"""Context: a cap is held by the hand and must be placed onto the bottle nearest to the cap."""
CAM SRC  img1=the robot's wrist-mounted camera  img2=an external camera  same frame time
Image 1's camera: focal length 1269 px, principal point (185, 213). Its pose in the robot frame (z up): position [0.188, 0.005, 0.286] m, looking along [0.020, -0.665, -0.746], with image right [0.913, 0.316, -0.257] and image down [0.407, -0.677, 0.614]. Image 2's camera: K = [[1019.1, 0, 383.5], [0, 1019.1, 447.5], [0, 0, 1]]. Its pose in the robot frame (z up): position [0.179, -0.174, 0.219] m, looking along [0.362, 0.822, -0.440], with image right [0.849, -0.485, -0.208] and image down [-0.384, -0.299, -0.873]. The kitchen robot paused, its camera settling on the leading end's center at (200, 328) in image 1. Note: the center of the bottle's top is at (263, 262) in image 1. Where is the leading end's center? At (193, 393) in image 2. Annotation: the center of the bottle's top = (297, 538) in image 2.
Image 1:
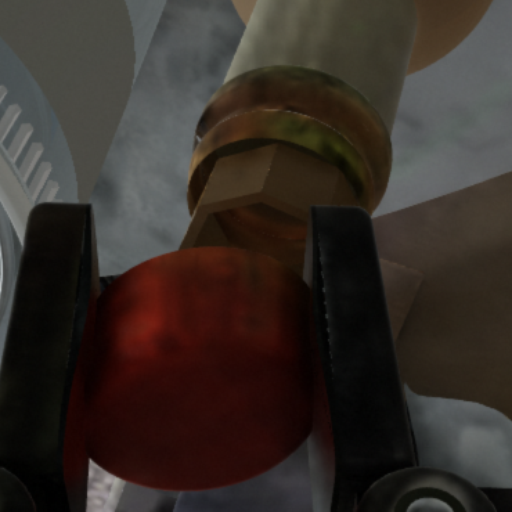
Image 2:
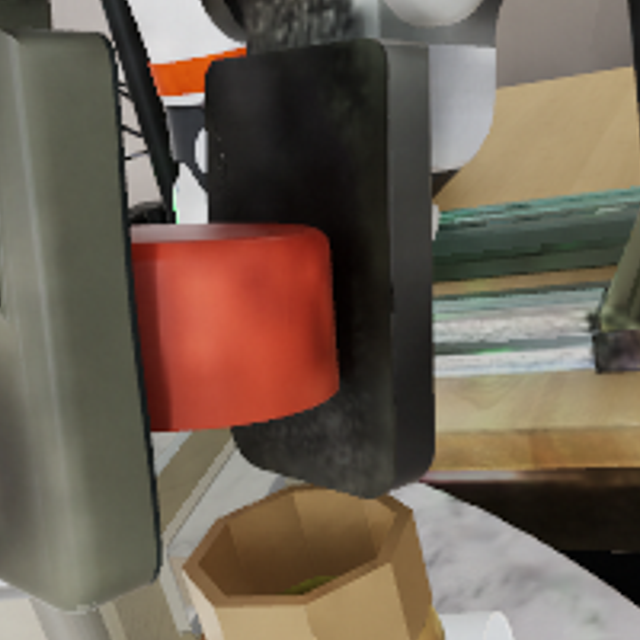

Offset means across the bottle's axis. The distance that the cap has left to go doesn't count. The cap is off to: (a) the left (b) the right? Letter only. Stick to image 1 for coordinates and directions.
a
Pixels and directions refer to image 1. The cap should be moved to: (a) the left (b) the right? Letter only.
b
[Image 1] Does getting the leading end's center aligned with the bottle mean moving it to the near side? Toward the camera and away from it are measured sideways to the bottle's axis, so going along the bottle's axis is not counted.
No
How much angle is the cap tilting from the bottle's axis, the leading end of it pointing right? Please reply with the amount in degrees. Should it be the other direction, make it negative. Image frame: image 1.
-15
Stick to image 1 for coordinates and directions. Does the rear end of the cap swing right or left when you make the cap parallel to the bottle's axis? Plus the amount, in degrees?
15 degrees left
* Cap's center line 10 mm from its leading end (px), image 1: (202, 397)
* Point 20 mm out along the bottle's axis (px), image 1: (225, 380)
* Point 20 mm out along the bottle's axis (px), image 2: (237, 332)
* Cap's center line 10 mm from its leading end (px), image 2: (185, 271)
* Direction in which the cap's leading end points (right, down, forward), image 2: [0.02, 0.96, 0.27]
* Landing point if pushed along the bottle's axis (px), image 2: (245, 553)
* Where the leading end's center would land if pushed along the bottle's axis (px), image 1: (233, 237)
